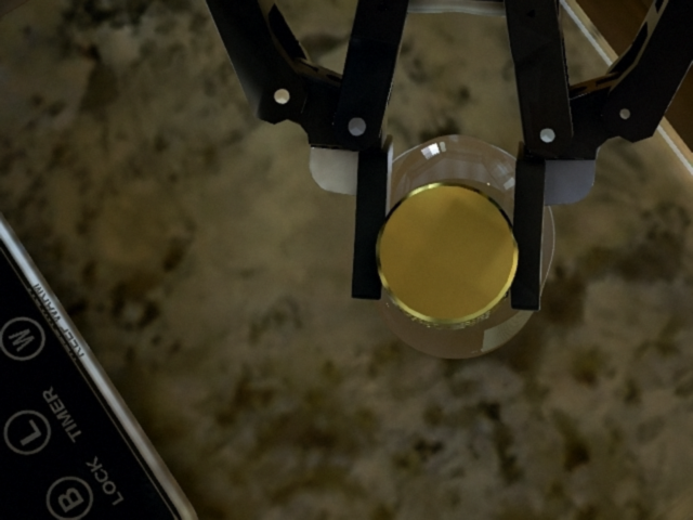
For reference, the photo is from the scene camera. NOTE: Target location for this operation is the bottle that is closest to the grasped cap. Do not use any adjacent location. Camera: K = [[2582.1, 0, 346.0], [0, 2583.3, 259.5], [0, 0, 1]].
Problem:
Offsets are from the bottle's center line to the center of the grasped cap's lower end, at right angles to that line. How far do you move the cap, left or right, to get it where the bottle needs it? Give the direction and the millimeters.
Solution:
1.9 mm right
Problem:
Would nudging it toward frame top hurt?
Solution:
No
